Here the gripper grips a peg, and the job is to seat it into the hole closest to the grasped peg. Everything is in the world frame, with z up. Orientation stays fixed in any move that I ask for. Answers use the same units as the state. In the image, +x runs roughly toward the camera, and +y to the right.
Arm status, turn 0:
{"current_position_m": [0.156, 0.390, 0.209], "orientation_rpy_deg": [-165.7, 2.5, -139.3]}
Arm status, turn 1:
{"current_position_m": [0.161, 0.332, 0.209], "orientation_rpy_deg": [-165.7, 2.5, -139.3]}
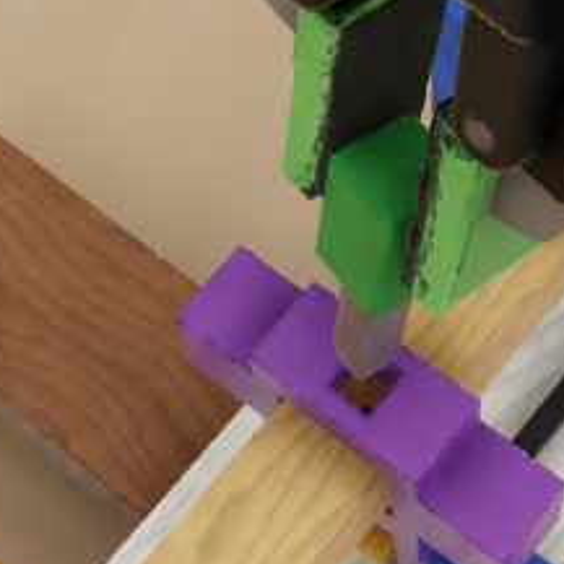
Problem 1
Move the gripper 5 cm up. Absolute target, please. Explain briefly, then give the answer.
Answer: Now at [0.161, 0.332, 0.209]
Move by [0.000, 0.000, 0.050]
x: 0.161 + 0.000 = 0.161
y: 0.332 + 0.000 = 0.332
z: 0.209 + 0.050 = 0.259
Final answer: [0.161, 0.332, 0.259]

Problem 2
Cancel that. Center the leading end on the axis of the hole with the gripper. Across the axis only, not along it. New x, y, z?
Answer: [0.160, 0.332, 0.209]
